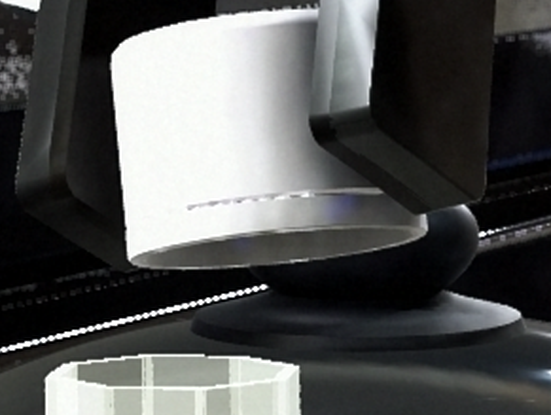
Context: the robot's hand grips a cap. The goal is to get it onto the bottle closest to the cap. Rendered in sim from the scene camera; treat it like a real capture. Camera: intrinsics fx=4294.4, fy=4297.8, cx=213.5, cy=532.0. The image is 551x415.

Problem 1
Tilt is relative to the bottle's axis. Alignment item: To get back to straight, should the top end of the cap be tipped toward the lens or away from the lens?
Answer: The top end should be tipped 11° toward the lens.

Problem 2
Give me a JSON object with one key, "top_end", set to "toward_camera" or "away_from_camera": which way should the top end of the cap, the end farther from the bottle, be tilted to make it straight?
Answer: {"top_end": "toward_camera"}

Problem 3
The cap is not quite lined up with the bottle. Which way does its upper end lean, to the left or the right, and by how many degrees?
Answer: To the left, 5°

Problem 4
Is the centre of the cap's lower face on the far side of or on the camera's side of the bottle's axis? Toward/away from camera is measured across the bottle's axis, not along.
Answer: Far side

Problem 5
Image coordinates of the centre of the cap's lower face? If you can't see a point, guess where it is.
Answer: (278, 251)

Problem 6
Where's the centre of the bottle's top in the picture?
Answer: (172, 370)

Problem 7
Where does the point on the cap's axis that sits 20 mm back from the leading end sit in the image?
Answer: (256, 58)

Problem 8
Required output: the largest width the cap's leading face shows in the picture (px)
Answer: 299 px

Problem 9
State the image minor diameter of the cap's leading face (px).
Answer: 28 px

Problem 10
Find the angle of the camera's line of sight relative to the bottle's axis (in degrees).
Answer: 83°

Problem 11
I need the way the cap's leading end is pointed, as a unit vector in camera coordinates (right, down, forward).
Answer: [0.11, 0.99, -0.03]

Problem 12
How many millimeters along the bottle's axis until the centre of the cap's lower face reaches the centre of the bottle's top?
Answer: 11.2 mm

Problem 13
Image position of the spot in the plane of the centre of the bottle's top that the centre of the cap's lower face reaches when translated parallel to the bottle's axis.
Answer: (280, 359)

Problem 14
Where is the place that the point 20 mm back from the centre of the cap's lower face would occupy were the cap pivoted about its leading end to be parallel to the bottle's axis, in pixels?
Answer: (275, 55)

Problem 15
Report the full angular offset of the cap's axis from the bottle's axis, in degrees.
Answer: 12°

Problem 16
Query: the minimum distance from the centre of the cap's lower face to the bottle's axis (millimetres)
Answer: 13.1 mm
